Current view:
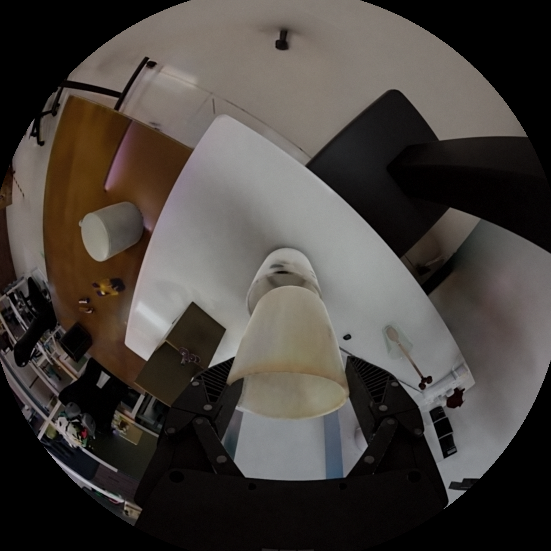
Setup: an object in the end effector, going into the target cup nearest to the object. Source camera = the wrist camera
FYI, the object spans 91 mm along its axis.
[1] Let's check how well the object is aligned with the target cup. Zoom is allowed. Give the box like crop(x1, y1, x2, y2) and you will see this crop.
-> crop(200, 200, 440, 440)
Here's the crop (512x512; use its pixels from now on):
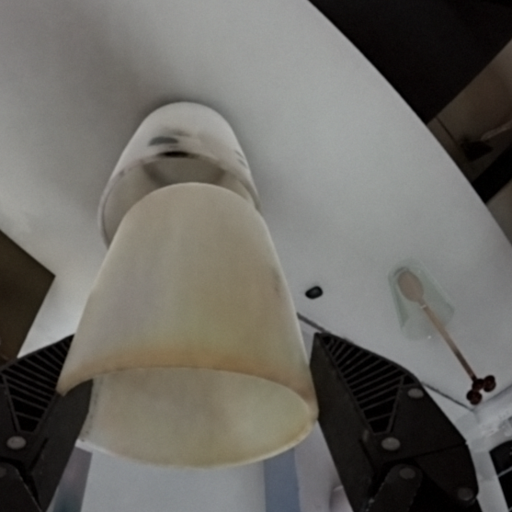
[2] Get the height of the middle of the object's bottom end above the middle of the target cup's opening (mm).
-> 14.9 mm
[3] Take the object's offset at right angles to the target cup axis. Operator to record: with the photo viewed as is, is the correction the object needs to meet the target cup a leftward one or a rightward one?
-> Leftward
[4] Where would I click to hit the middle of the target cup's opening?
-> [179, 228]
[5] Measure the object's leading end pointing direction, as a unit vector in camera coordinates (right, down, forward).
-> [0.09, -0.50, 0.86]
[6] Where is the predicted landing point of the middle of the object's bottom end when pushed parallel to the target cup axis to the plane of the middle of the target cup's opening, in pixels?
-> [194, 222]
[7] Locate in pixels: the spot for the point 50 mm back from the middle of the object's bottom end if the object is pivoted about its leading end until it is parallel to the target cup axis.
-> [190, 325]
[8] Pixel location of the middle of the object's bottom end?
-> [193, 241]
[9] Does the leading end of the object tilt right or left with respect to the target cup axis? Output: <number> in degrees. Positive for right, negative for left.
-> 0
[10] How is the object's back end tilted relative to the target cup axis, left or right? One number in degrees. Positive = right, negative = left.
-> 0
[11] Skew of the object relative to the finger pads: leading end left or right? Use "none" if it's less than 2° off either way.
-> none
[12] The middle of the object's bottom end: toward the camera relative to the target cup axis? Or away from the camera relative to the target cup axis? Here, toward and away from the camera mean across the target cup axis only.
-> toward
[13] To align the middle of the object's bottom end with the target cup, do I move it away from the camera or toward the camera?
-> away
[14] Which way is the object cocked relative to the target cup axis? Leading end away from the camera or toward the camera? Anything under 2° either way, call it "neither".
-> toward
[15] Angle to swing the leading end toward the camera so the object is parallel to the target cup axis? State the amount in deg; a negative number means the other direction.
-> -3
